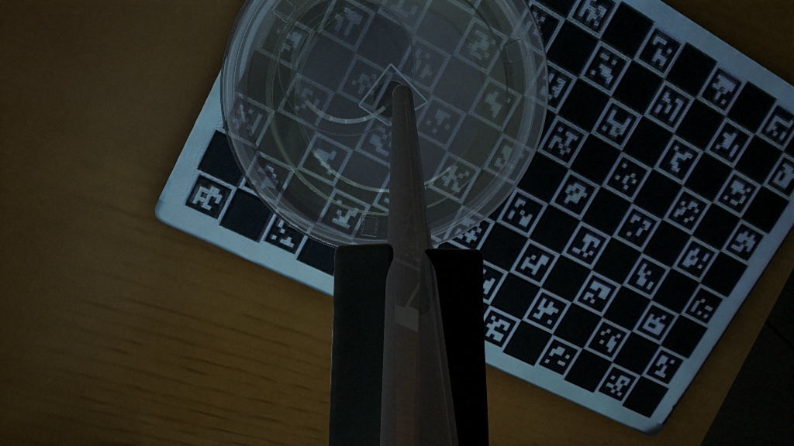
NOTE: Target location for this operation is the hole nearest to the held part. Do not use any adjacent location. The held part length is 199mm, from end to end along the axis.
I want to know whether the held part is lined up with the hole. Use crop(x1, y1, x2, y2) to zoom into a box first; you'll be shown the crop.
crop(340, 30, 450, 140)
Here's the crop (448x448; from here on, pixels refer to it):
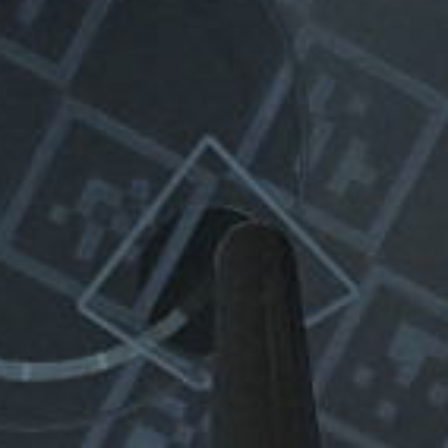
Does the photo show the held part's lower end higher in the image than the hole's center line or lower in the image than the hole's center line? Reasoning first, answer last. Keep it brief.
Leading end at (256, 261), hole at (226, 266)
Gap along the axis ≈ 2.3 mm
Pushed straight in, it lands at (251, 257)
Its miss has a component of 9.1 px up in the image
Scale that way ≈ 13.52 px/mm
Offset = 9.1 / 13.52 = 0.7 mm
Answer: Higher
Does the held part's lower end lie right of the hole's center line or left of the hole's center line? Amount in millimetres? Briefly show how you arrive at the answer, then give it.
Leading end at (256, 261), hole at (226, 266)
Gap along the axis ≈ 2.3 mm
Pushed straight in, it lands at (251, 257)
Its miss has a component of 25.1 px right
Scale that way ≈ 13.28 px/mm
Offset = 25.1 / 13.28 = 1.9 mm
Answer: 1.9 mm right
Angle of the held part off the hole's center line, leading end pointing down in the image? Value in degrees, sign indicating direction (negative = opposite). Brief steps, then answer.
Leading end at (256, 261)
50 mm back along its center line: (262, 387)
If it were straight, that would be at (390, 370)
The difference has a component of 15.1 px down in the image
At about 17.09 px/mm, that's 15.1 / 17.09 = 0.9 mm
Its back end leans asin(0.9 / 50) = 1° that way, so its leading end points up in the image
Answer: -1
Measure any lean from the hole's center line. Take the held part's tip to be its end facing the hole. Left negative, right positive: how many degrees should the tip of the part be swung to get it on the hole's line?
-9°
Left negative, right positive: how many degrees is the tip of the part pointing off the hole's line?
9°
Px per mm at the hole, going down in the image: 13.5
